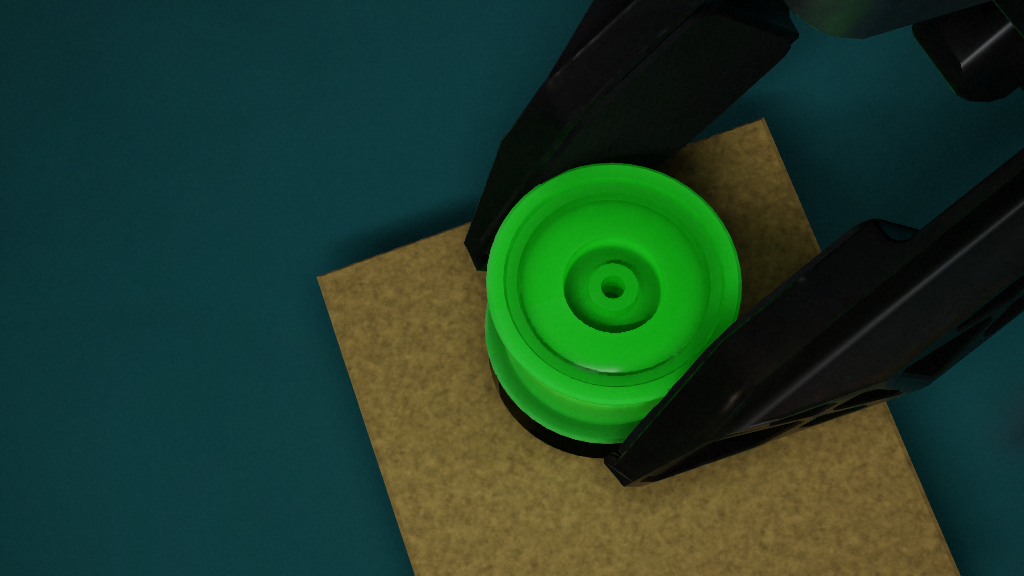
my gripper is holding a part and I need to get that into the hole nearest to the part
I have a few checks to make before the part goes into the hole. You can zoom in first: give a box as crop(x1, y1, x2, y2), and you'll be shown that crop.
crop(410, 86, 900, 576)
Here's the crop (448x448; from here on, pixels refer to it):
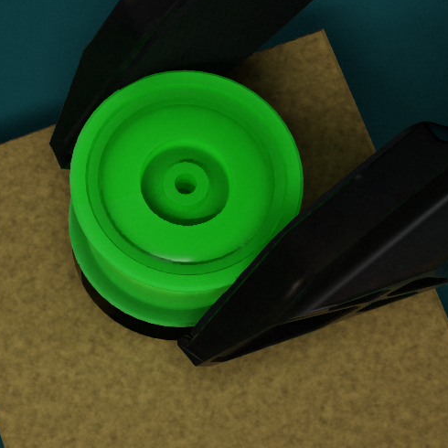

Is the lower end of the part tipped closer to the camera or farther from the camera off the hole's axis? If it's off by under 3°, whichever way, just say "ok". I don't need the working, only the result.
Farther

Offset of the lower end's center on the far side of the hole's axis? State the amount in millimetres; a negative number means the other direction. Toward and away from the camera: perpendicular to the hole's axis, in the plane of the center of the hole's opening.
-0.5

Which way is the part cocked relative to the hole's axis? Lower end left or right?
Left

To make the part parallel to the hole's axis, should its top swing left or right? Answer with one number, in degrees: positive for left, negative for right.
6.9
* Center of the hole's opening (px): (180, 235)
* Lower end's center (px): (178, 221)
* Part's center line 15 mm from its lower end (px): (184, 190)
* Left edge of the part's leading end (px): (70, 239)
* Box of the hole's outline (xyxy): [72, 134, 290, 340]
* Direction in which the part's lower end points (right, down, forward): [-0.02, 0.32, 0.95]
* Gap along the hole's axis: 7.5 mm
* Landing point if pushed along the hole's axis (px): (181, 237)
